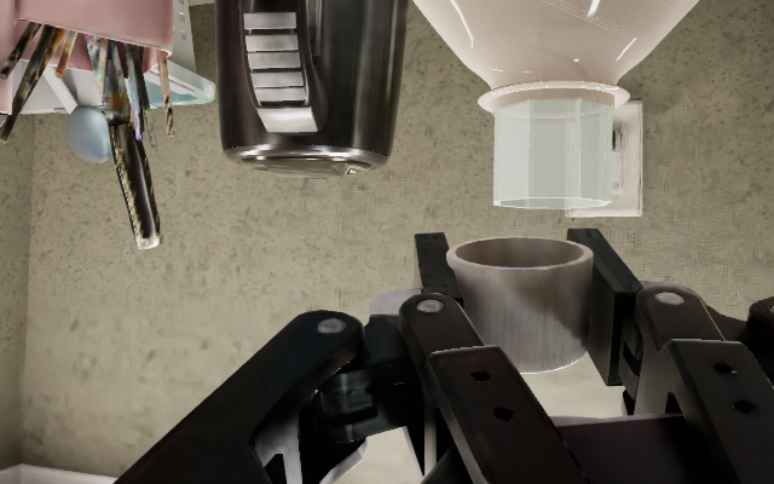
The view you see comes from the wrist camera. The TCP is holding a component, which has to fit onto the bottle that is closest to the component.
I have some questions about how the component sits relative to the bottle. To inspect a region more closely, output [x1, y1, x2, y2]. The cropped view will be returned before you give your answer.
[330, 144, 670, 484]
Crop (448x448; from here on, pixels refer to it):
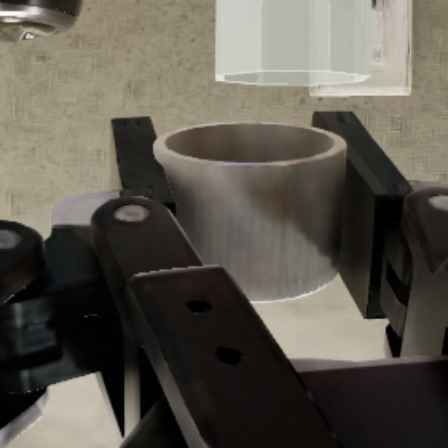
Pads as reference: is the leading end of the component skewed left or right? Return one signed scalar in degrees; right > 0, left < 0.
0
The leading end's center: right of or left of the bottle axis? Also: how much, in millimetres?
left, 7 mm
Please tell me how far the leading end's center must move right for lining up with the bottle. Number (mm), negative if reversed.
7
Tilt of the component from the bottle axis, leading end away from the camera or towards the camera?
towards
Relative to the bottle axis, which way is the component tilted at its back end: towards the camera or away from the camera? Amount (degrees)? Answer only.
away, 16 degrees
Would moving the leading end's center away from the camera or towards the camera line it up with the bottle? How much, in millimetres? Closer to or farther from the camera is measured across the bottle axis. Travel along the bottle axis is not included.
Can't tell exactly from this view: probably between 3 mm towards and 9 mm away. I'd look again from closer, or from another side.
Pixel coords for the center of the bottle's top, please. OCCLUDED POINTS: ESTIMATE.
[289, 78]
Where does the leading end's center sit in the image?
[248, 140]
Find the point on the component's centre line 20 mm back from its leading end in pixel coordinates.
[246, 251]
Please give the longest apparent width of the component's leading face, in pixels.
193 px
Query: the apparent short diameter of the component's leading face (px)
45 px
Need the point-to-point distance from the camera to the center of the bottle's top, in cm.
15.7 cm
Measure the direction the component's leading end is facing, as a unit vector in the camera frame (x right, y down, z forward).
[-0.03, -0.97, -0.23]
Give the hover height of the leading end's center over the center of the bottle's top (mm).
11 mm
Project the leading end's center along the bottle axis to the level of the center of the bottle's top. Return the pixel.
[249, 77]
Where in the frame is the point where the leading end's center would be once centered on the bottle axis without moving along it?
[288, 141]
